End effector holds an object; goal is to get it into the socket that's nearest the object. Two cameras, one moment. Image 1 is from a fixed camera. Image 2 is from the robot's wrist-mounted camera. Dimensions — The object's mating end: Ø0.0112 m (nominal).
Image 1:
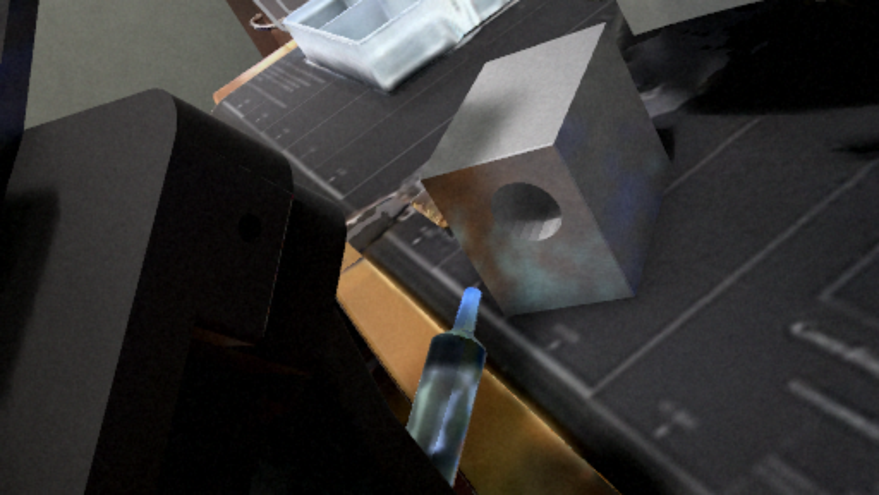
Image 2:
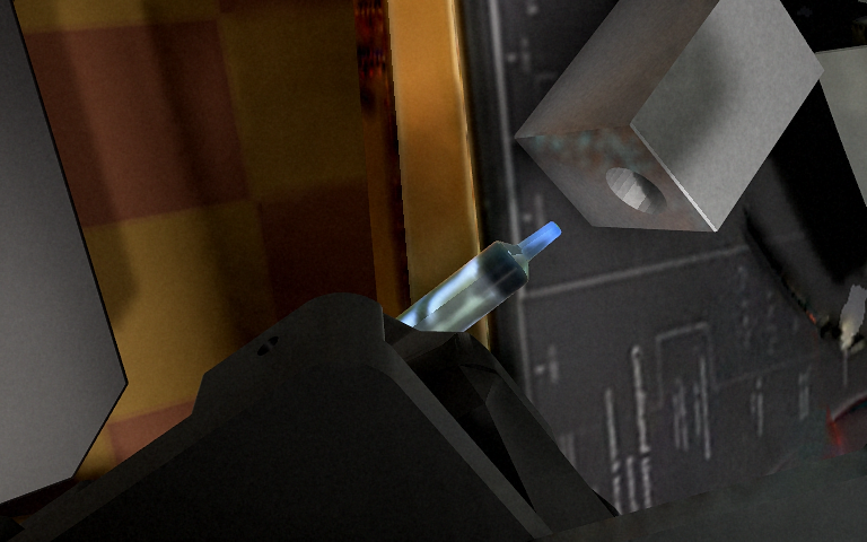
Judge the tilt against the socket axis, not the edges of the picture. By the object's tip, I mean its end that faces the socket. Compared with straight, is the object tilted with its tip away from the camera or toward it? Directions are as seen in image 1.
It's tilted with its tip toward the camera.

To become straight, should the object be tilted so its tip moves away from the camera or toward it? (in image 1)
It should be tilted so its tip moves away from the camera.

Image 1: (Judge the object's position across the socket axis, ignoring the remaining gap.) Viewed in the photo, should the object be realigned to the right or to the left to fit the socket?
Right

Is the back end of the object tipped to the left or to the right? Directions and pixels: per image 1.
right

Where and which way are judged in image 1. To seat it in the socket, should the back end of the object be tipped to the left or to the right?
left

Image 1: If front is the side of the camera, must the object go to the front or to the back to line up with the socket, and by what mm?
To the front, 8.9 mm.

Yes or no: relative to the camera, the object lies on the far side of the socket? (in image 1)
Yes

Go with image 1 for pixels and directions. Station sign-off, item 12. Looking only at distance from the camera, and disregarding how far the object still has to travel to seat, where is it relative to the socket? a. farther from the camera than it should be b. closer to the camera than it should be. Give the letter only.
a
